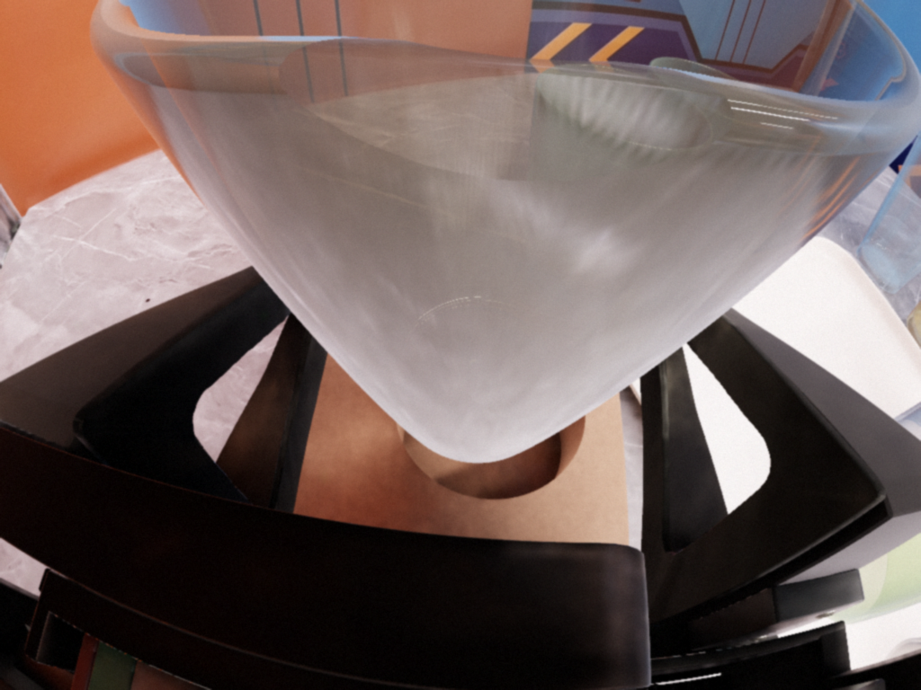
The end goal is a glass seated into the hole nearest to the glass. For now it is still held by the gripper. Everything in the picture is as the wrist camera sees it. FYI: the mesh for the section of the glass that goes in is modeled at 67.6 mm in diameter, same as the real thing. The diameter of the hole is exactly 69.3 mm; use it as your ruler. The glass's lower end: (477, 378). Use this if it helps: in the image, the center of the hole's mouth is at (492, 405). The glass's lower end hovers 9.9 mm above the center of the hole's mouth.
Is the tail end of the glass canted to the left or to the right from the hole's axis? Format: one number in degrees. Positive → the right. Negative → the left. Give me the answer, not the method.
0

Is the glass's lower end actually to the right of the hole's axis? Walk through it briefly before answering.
Bottom at (477, 378), hole at (492, 405)
Gap along the axis ≈ 9.9 mm
Pushed straight in, it lands at (475, 391)
Its miss has a component of 18.9 px to the left
Scale that way ≈ 2.76 px/mm
Offset = 18.9 / 2.76 = 6.8 mm
Answer: No

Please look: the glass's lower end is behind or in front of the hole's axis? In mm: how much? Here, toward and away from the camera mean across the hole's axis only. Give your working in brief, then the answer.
Bottom at (477, 378), hole at (492, 405)
Gap along the axis ≈ 9.9 mm
Pushed straight in, it lands at (475, 391)
Its miss has a component of 10.6 px away from the viewer
Scale that way ≈ 2.46 px/mm
Offset = 10.6 / 2.46 = 4.3 mm
Answer: 4.3 mm behind

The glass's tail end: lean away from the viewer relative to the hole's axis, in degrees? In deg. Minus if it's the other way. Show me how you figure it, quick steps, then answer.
Bottom at (477, 378)
50 mm back along its center line: (485, 308)
If it were straight, that would be at (490, 282)
The difference has a component of 24.5 px toward the viewer
At about 3.06 px/mm, that's 24.5 / 3.06 = 8.0 mm
Its tail end leans asin(8.0 / 50) = 9° that way, so its bottom points away from the viewer
Answer: -9
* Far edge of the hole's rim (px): (505, 328)
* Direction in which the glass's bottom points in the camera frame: [-0.01, 0.41, 0.91]
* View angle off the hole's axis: 26 deg
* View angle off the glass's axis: 20 deg
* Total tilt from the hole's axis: 9 deg
